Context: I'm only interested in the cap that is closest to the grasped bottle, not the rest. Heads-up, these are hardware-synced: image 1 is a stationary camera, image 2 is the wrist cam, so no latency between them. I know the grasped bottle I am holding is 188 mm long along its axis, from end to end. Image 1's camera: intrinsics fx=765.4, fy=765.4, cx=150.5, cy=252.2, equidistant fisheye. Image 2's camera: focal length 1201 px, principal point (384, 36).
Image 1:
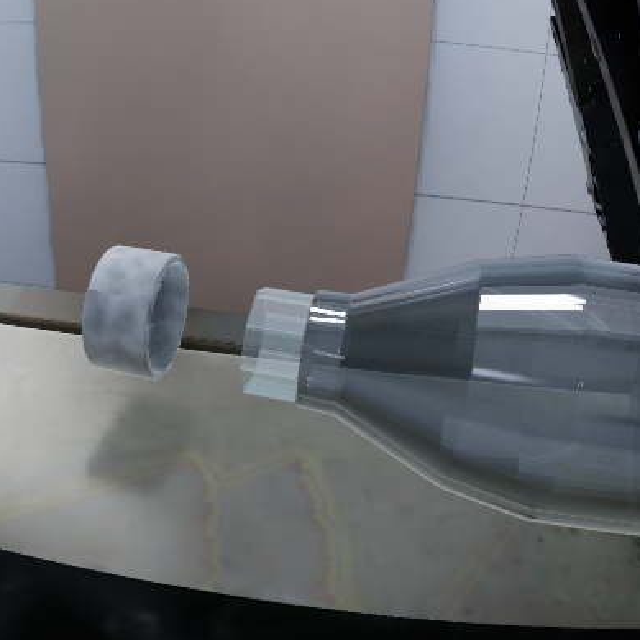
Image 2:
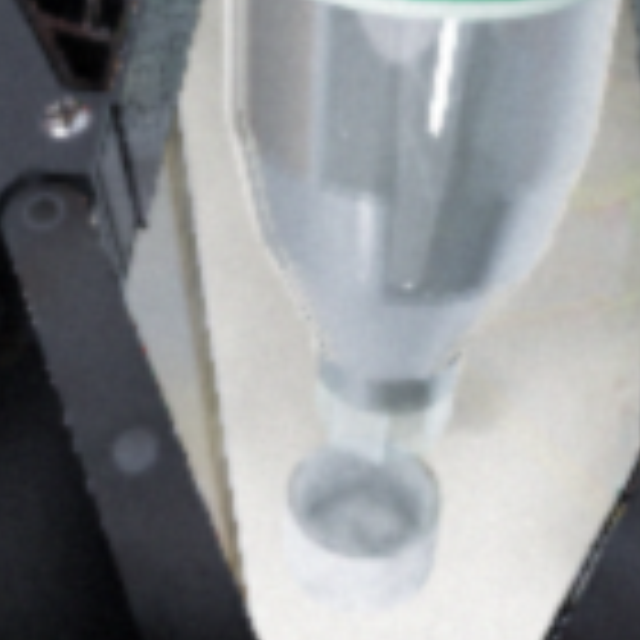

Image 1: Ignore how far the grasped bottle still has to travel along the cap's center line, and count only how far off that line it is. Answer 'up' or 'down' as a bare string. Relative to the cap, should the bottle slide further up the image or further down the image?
up

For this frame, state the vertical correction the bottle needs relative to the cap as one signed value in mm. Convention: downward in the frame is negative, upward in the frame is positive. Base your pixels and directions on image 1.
+1.2 mm

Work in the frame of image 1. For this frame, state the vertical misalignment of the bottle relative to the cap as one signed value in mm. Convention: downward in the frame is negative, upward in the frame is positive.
-1.2 mm

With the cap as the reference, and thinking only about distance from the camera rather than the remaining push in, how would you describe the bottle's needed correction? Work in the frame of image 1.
Further from the camera

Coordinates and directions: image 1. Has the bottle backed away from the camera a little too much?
No
